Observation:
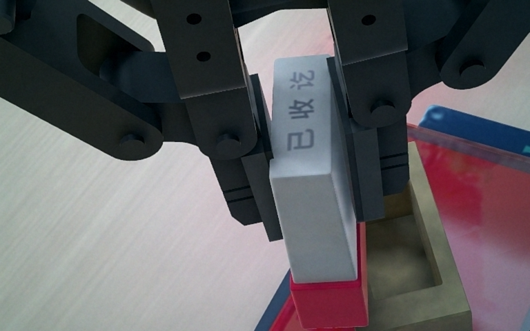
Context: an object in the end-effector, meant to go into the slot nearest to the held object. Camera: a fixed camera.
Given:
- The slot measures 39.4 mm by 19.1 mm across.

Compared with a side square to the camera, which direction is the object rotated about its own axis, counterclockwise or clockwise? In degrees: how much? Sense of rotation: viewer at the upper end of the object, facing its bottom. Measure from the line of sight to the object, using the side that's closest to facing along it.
10 degrees clockwise
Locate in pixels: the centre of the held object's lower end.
[334, 265]
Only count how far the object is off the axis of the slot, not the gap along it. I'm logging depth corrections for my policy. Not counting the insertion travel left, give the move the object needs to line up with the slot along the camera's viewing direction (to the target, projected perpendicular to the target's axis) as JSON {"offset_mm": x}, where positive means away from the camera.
{"offset_mm": 13}
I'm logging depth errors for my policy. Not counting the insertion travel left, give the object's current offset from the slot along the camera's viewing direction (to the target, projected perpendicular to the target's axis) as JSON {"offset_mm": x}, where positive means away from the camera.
{"offset_mm": -13}
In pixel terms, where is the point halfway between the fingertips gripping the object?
[316, 182]
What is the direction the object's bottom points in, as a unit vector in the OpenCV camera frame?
[0.17, 0.60, 0.78]
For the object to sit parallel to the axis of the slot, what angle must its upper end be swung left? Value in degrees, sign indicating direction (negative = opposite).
+1
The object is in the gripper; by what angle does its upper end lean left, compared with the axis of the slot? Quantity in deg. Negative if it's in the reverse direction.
-1
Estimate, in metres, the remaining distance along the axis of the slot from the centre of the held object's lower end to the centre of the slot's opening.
0.010 m
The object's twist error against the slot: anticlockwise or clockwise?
The twist error is clockwise.
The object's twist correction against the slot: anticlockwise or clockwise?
The twist correction is anticlockwise.
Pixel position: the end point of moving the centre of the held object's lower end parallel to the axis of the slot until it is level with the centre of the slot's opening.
[339, 283]
